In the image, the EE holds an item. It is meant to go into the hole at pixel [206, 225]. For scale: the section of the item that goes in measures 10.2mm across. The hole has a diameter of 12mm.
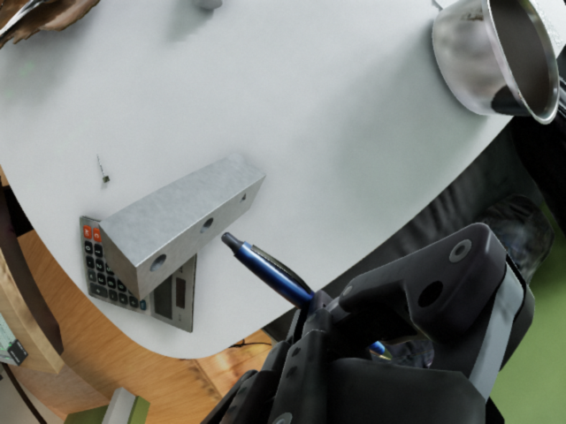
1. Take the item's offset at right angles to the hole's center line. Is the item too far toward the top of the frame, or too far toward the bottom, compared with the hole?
Too far toward the top
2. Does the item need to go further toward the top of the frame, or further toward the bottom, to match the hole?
Further toward the bottom
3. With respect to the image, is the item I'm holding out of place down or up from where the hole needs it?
up
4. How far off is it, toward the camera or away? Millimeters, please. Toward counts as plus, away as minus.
+18.9 mm
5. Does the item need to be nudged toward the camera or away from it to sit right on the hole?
Away from it
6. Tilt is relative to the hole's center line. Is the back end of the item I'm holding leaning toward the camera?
No.
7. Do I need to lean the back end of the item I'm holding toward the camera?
Yes.
